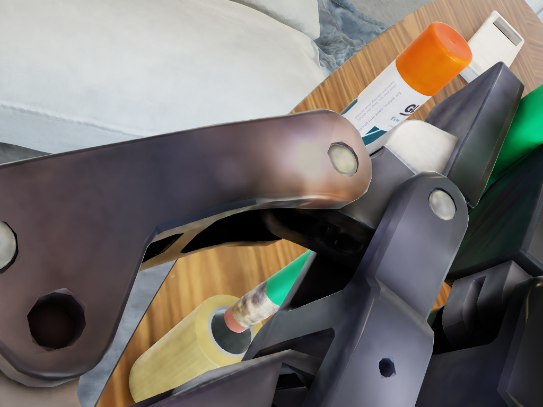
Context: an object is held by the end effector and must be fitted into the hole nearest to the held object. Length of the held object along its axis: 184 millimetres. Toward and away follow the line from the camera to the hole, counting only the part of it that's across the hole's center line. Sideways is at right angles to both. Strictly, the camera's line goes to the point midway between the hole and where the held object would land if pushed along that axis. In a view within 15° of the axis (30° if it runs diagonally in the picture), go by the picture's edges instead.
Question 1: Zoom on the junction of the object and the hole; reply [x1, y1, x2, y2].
[180, 260, 280, 360]
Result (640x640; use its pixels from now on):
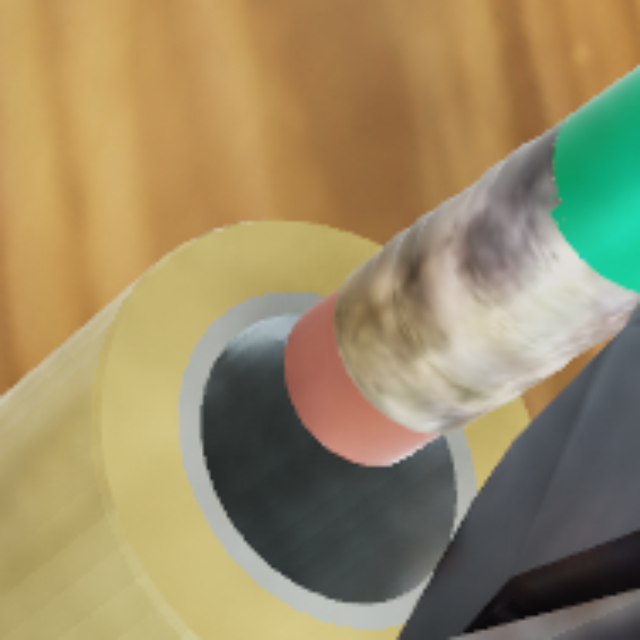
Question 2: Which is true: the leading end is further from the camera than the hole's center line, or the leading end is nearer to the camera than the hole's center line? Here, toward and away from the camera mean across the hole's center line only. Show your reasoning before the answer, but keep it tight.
Leading end at (347, 389), hole at (330, 457)
Gap along the axis ≈ 1.1 mm
Pushed straight in, it lands at (336, 398)
Its miss has a component of 39.9 px further from the camera
Scale that way ≈ 15.87 px/mm
Offset = 39.9 / 15.87 = 2.5 mm
Answer: further
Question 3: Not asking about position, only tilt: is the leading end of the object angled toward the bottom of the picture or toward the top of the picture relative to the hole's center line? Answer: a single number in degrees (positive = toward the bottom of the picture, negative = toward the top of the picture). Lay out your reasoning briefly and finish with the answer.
Leading end at (347, 389)
20 mm back along its center line: (559, 241)
If it were straight, that would be at (554, 231)
The difference has a component of 10.5 px toward the bottom of the picture
At about 21.22 px/mm, that's 10.5 / 21.22 = 0.5 mm
Its back end leans asin(0.5 / 20) = 1° that way, so its leading end points toward the top of the picture
Answer: -1
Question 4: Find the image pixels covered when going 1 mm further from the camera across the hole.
16.0
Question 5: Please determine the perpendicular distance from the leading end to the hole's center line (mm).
3.3 mm
